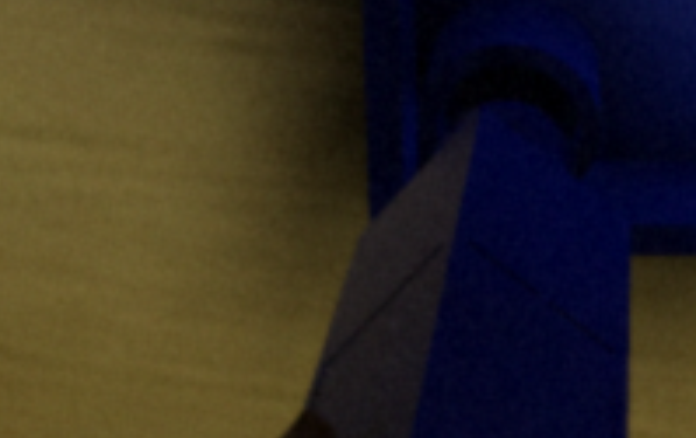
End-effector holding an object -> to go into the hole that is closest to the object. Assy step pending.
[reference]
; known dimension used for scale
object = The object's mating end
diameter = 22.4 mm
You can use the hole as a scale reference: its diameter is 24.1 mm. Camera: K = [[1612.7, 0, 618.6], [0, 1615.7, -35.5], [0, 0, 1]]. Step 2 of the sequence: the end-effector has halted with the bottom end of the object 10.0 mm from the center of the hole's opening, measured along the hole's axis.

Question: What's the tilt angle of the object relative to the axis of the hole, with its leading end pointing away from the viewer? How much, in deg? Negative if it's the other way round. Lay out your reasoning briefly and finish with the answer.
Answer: Leading end at (507, 153)
50 mm back along its center line: (478, 321)
If it were straight, that would be at (493, 316)
The difference has a component of 6.6 px away from the viewer
At about 6.33 px/mm, that's 6.6 / 6.33 = 1.0 mm
Its tail end leans asin(1.0 / 50) = 1° that way, so its leading end points toward the viewer
=> -1
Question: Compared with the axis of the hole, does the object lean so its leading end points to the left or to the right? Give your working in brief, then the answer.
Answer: Leading end at (507, 153)
50 mm back along its center line: (478, 321)
If it were straight, that would be at (493, 316)
The difference has a component of 13.8 px to the left
At about 7.29 px/mm, that's 13.8 / 7.29 = 1.9 mm
Its tail end leans asin(1.9 / 50) = 2° that way, so its leading end points to the right
=> Right
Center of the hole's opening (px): (508, 129)
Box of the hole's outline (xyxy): [437, 63, 580, 193]
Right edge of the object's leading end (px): (568, 160)
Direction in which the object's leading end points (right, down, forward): [0.01, -0.35, 0.94]
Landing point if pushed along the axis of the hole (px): (509, 128)
